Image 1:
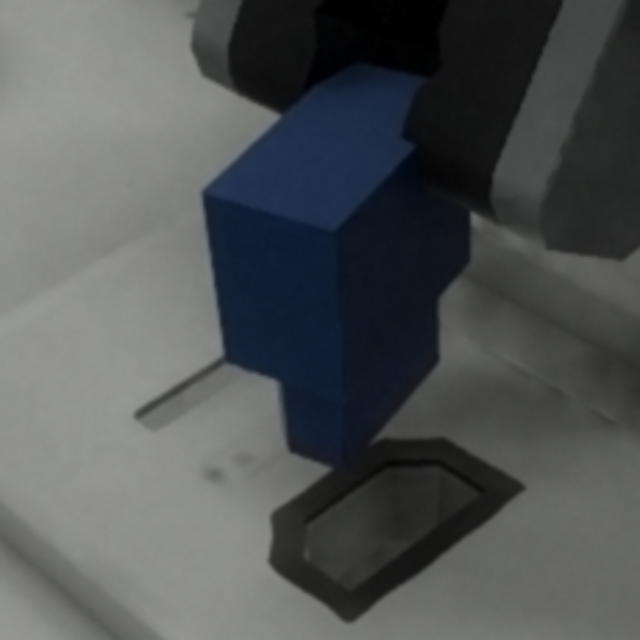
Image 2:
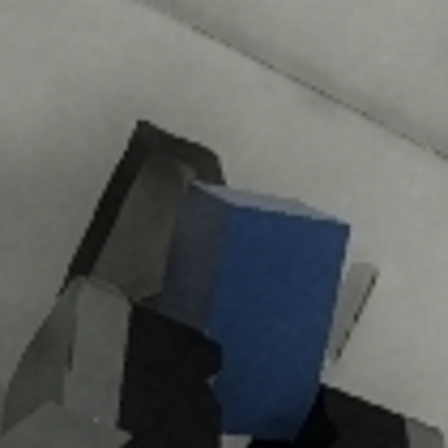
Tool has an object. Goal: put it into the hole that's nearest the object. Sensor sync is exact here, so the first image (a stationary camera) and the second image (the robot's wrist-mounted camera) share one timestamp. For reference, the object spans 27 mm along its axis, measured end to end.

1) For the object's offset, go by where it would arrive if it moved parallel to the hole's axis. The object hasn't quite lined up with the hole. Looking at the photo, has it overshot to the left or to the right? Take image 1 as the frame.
It has overshot to the left.

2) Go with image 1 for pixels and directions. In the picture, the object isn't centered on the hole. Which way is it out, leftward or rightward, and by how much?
Leftward, 2 mm

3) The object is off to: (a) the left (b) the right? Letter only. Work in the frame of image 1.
a

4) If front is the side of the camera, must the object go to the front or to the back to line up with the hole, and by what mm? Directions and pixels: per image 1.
To the front, 4 mm.

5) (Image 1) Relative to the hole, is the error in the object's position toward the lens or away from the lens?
Away from the lens

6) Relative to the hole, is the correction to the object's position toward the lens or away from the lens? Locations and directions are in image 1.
Toward the lens
